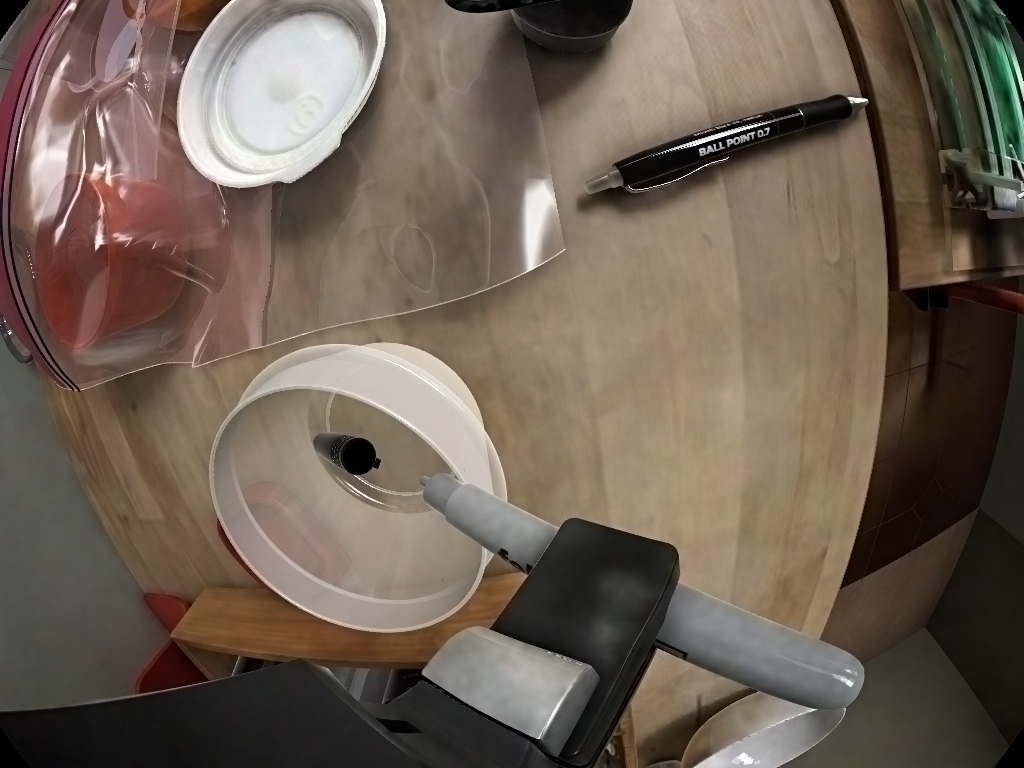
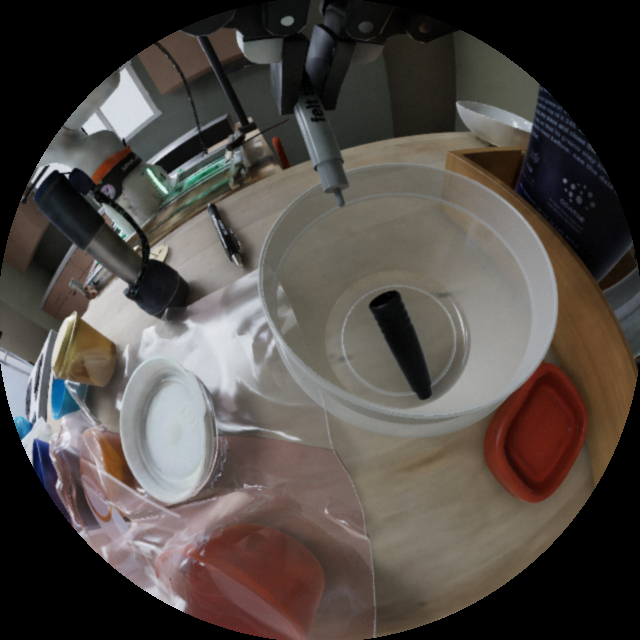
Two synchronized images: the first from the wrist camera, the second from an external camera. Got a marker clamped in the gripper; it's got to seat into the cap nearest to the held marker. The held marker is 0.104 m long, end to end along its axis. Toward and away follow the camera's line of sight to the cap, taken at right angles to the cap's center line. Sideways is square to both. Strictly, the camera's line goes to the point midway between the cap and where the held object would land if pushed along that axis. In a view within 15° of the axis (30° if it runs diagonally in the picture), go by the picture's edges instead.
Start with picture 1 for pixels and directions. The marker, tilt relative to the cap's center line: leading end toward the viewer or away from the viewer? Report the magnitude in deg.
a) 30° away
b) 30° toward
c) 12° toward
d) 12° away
c

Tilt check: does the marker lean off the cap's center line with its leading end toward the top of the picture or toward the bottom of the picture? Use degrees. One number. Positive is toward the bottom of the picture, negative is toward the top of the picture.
-9

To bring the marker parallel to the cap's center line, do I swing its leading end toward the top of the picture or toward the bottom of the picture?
Down

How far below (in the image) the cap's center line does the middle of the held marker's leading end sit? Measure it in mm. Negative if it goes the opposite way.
0.2

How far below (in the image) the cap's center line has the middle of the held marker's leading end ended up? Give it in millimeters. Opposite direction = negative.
0.2

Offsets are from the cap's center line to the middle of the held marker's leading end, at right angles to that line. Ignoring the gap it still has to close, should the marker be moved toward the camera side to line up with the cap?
Yes

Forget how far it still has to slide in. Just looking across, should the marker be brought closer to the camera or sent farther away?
closer
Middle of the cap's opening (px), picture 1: (359, 456)
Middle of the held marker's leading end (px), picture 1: (421, 479)
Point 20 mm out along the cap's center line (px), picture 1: (382, 465)
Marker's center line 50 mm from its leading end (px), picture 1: (580, 571)
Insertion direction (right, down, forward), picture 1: [-0.64, 0.03, 0.77]
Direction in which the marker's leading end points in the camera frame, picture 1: [-0.72, -0.20, 0.67]
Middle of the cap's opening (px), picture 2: (383, 298)
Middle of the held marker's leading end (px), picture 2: (342, 207)
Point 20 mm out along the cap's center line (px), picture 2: (357, 248)
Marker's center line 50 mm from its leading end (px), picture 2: (306, 102)
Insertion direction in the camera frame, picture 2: [0.51, 0.82, 0.27]
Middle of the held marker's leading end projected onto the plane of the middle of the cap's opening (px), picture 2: (388, 291)
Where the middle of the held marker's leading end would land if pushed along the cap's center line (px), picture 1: (372, 462)

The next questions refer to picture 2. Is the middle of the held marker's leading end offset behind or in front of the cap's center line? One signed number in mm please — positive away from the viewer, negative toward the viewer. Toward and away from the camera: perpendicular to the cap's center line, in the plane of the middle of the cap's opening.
4.3

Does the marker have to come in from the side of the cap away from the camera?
Yes

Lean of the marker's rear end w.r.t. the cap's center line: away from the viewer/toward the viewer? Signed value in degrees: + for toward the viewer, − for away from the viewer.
-6

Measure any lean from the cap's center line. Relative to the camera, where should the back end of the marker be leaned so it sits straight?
Toward the camera
